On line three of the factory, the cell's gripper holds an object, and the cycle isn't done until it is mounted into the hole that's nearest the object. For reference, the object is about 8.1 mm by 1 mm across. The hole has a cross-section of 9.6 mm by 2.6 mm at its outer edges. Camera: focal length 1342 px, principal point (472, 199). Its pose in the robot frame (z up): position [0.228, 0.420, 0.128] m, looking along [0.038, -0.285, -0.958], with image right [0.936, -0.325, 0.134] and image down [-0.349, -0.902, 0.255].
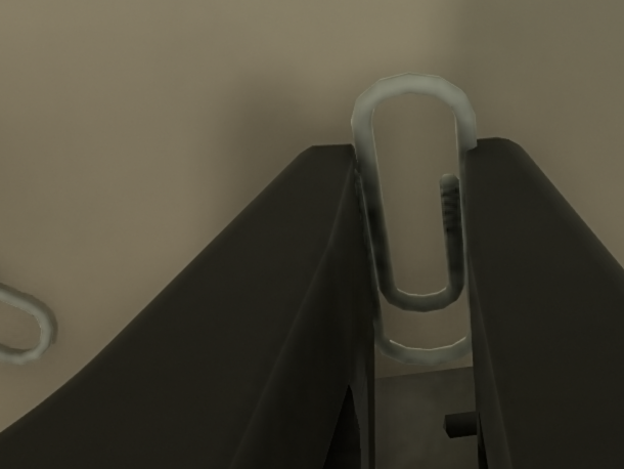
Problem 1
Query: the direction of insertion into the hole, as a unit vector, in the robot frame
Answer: [-0.24, -0.92, -0.30]

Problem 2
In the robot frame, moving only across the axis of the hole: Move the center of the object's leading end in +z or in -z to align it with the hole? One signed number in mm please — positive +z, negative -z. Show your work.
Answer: Move right ≈ 5.3 mm, along [0.95, -0.28, 0.11]
Move away from the camera ≈ 0.4 mm, along [0.19, 0.26, -0.95]
z: 5.3 × 0.11 + 0.4 × -0.95 = 0.2 mm
So: 0.2

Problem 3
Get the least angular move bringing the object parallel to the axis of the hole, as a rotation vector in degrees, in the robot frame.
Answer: [-18, 6, -3]

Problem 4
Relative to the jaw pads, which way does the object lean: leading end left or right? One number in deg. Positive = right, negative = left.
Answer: 0

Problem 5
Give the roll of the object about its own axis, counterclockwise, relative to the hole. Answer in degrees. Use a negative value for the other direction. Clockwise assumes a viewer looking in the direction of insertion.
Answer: -7

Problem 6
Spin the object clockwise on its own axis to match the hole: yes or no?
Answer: No

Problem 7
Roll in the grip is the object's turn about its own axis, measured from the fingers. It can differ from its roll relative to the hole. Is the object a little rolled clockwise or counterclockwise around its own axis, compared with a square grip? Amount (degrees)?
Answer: 0 degrees

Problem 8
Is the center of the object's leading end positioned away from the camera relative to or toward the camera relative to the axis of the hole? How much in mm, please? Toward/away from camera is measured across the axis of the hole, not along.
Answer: Toward, 0.4 mm

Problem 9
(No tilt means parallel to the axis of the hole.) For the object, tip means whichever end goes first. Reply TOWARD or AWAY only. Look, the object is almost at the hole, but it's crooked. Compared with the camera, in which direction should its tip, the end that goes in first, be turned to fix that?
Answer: TOWARD

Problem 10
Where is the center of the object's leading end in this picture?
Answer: (430, 362)

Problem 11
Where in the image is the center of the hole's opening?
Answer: (507, 418)

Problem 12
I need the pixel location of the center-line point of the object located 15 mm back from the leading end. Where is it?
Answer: (416, 235)

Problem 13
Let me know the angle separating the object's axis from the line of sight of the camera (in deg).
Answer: 31 degrees

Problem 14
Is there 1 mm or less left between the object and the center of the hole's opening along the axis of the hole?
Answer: No

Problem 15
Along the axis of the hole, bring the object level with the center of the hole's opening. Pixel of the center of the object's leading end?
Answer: (434, 426)

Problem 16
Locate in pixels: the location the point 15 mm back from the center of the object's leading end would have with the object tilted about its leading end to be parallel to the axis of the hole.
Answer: (418, 181)

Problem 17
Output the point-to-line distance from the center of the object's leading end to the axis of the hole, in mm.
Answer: 5.4 mm
